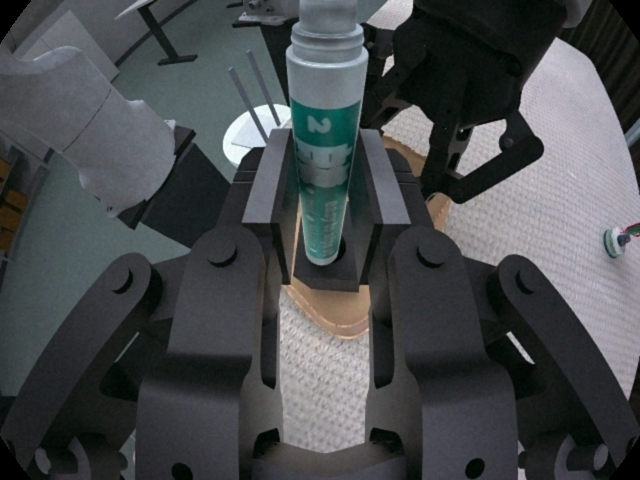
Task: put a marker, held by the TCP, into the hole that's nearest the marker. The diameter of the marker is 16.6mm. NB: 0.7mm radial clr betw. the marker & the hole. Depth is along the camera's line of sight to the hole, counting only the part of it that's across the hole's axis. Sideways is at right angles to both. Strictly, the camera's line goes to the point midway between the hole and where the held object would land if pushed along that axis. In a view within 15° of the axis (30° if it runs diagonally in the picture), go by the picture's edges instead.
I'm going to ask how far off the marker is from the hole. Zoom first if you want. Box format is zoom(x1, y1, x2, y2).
zoom(230, 190, 360, 320)
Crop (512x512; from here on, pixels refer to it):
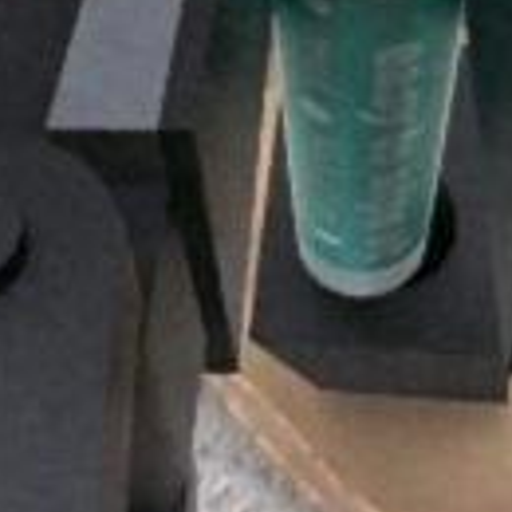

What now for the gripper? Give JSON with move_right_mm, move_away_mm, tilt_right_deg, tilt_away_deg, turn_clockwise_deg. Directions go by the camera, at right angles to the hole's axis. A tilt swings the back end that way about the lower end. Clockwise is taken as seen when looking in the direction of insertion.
{"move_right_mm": 4.2, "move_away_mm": 1.4, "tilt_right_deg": -10, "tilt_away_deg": -2, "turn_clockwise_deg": 0}

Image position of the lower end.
[361, 237]

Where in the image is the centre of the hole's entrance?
[391, 225]

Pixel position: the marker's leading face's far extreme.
[337, 184]

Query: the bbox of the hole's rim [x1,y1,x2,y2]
[325, 162, 458, 290]

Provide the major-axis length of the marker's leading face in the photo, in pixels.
127

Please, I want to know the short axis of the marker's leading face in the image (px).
118

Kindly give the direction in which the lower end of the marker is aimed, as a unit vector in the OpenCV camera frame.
[0.00, 0.41, 0.91]

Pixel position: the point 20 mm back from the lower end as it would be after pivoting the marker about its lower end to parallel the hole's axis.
[336, 188]

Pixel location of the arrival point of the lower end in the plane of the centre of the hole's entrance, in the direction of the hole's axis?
[367, 247]
